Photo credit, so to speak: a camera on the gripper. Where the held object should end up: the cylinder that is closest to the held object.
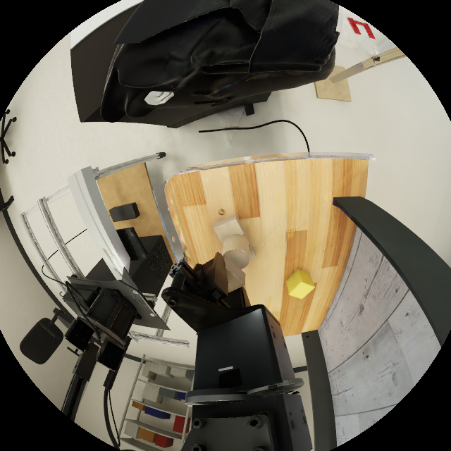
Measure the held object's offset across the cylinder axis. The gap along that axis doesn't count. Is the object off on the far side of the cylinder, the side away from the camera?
No
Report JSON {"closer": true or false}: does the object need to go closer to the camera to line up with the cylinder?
{"closer": false}
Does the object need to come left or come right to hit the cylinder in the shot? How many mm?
Right, 10.9 mm
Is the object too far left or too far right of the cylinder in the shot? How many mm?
Left, 10.9 mm
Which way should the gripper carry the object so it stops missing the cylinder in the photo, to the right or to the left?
It should carry it to the right.
